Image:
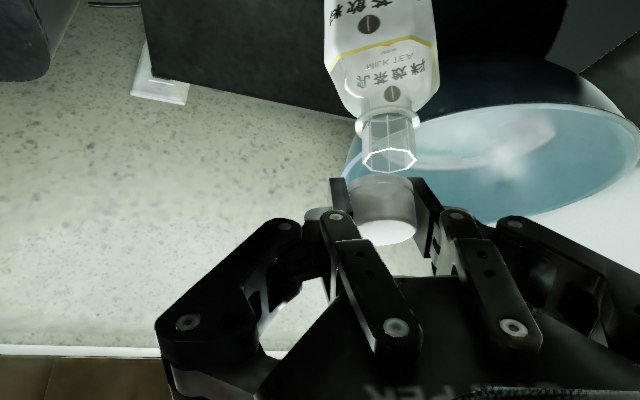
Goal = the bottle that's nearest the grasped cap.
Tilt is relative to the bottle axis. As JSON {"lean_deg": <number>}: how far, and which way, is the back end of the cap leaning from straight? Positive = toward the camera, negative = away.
{"lean_deg": 3}
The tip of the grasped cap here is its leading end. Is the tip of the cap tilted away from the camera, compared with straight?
Yes
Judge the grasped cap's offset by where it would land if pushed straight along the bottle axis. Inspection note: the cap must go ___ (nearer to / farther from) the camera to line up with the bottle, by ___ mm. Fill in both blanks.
Farther from, 7 mm
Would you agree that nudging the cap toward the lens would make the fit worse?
Yes
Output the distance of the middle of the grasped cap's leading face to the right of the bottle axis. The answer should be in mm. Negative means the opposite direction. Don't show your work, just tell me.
-6
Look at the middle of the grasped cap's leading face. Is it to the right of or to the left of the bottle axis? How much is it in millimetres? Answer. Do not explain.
6 mm left
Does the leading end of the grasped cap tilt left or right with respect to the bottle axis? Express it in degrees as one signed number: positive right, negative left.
-3
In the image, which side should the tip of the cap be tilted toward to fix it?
Right
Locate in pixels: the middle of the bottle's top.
(389, 161)
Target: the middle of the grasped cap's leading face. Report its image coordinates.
(377, 189)
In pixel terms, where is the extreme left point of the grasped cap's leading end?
(343, 193)
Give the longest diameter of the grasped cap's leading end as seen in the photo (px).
70
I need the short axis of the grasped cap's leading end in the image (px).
31
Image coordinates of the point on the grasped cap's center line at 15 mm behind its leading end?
(380, 219)
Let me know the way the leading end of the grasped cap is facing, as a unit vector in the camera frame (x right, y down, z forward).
[-0.01, -0.90, 0.45]
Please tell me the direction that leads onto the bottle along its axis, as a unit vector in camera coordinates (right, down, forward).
[0.03, -0.92, 0.39]
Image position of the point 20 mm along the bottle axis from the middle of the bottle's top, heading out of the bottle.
(391, 198)
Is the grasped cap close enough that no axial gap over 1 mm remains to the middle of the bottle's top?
no
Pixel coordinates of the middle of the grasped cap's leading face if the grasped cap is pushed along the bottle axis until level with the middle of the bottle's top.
(376, 155)
